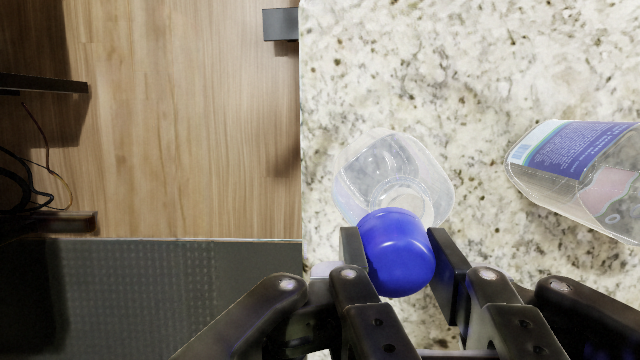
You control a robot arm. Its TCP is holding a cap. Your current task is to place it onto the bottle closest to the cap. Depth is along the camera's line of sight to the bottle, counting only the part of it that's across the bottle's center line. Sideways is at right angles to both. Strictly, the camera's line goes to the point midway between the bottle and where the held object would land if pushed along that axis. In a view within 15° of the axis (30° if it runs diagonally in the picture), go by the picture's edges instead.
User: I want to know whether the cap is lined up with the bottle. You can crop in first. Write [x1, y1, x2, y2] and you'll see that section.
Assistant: [300, 140, 470, 310]
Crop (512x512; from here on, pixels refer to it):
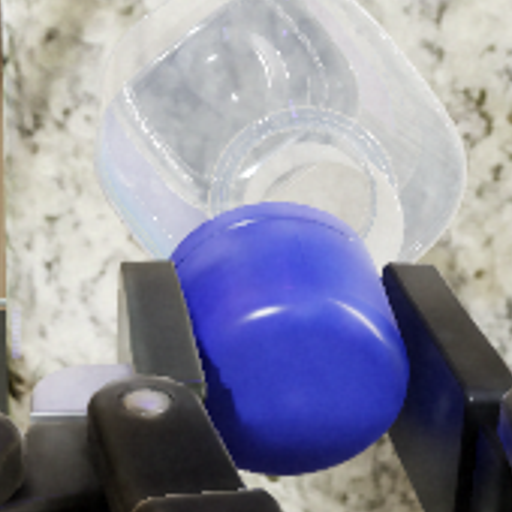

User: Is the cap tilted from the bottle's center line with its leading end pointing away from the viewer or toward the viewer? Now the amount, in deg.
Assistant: toward, 19°

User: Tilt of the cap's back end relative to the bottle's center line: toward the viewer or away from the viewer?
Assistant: away

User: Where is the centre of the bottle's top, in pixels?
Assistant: (322, 228)

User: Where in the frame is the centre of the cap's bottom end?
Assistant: (266, 292)

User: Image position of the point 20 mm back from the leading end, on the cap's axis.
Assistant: (291, 388)

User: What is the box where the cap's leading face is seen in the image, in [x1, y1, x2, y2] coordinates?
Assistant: [157, 200, 375, 376]

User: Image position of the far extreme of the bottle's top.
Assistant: (358, 298)

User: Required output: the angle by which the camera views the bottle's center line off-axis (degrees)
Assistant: 17°

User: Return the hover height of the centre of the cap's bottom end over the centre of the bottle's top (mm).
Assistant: 22 mm

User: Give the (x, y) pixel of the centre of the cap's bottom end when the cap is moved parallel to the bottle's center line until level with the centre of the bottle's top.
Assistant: (250, 250)

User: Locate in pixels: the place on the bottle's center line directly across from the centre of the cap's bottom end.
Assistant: (348, 267)
